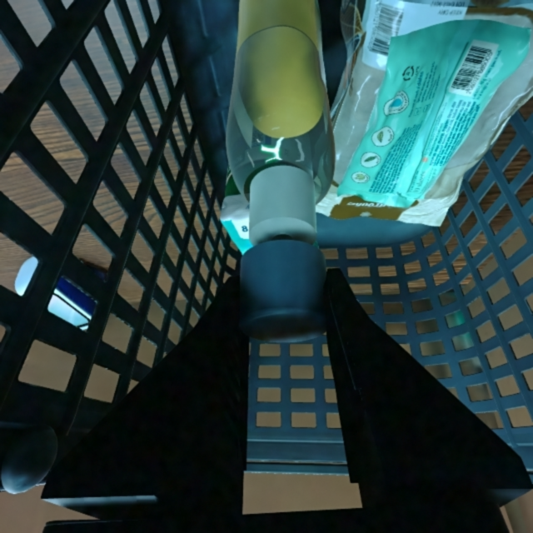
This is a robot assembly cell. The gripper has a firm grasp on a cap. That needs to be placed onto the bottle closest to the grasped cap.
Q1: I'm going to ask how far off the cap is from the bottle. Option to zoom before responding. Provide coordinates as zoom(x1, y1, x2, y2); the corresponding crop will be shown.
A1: zoom(190, 190, 370, 370)
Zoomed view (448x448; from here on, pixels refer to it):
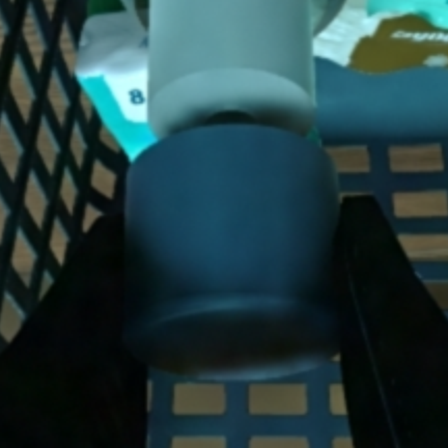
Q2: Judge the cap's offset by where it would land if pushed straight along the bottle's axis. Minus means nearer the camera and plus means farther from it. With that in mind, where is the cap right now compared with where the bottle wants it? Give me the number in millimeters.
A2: +3.2 mm
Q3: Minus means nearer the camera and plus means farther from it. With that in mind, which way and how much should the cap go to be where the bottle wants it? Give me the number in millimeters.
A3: -3.2 mm
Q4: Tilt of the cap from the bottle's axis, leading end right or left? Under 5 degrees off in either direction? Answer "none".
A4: none
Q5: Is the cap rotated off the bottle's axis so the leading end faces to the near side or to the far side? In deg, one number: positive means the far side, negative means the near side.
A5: 1
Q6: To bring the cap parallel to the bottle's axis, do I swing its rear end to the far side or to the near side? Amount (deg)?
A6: Far side, 1 degree
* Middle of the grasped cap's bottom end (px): [231, 183]
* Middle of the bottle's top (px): [231, 124]
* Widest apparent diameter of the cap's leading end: 210 px
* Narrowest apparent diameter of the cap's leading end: 108 px
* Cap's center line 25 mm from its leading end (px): [235, 340]
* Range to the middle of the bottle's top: 12.7 cm
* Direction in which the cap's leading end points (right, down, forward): [0.00, -0.87, 0.50]
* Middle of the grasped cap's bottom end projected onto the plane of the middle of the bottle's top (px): [231, 136]
